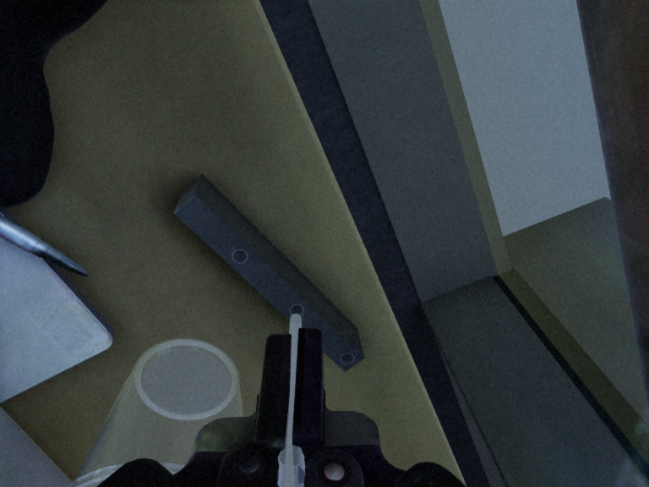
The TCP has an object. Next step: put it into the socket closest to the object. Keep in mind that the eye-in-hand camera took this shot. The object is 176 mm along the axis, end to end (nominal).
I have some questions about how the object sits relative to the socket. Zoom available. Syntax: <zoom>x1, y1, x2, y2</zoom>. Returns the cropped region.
<zoom>260, 290, 360, 390</zoom>
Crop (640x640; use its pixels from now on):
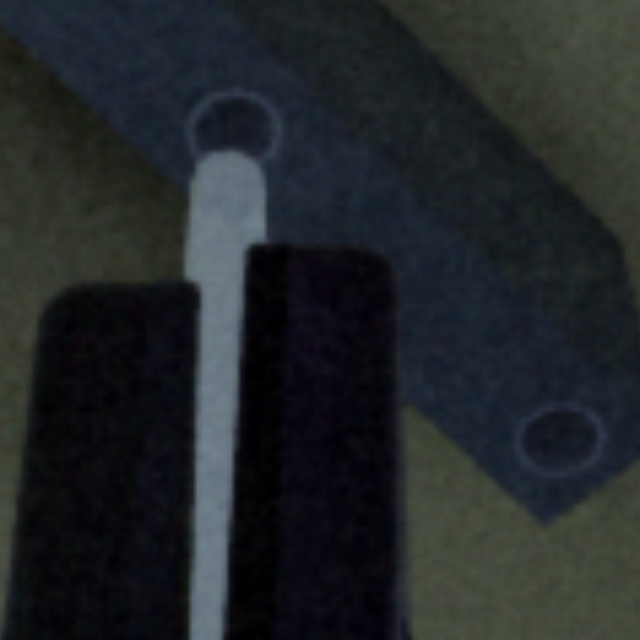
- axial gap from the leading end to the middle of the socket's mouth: 2 mm
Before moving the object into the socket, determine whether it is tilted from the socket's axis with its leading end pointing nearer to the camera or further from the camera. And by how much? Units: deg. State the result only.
23 deg further
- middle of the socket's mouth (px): (234, 131)
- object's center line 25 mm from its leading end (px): (226, 246)
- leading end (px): (228, 185)
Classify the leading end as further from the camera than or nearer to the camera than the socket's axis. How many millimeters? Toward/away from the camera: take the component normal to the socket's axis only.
4 mm further
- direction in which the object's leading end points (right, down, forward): [-0.05, -0.04, 1.00]
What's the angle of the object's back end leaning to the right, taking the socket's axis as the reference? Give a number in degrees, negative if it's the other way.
-1
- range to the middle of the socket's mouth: 28.8 cm
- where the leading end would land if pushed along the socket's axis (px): (227, 170)
